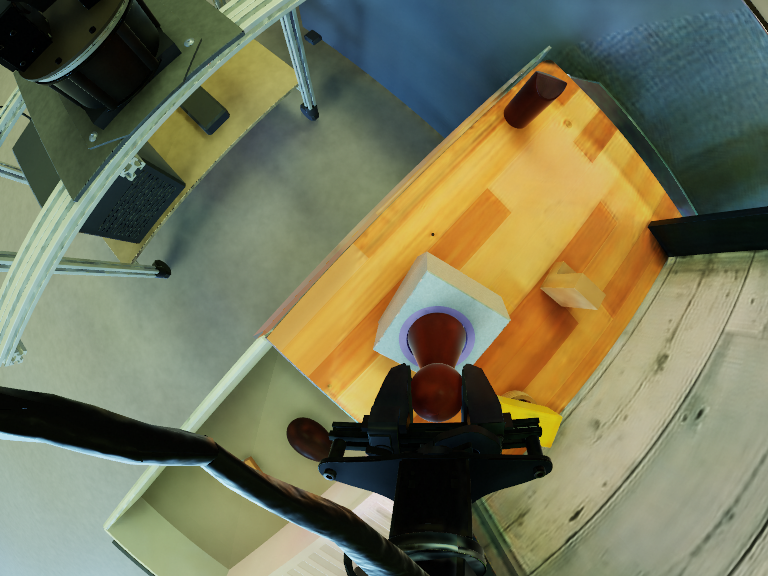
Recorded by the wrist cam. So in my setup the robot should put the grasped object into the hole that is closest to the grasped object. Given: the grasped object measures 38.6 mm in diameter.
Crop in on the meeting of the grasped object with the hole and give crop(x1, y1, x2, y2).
crop(340, 260, 520, 440)
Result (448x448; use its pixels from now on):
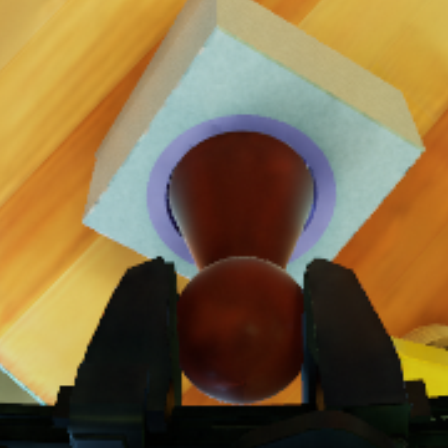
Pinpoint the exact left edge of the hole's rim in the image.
(165, 202)
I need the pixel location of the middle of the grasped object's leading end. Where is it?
(241, 192)
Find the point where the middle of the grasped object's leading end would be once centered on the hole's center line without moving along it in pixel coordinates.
(241, 203)
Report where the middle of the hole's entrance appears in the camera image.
(241, 199)
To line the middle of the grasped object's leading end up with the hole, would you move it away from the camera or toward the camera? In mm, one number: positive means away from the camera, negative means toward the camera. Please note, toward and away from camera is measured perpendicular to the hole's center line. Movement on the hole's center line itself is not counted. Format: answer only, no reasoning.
3.5
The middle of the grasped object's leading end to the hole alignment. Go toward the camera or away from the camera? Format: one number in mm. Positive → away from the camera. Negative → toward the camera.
3.5
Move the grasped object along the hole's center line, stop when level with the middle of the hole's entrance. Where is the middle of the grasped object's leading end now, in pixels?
(241, 188)
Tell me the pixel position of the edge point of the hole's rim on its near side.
(238, 132)
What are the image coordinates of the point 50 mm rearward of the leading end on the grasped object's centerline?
(242, 311)
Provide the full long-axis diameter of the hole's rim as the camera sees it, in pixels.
152 px
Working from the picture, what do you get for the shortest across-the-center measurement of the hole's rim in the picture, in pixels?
128 px
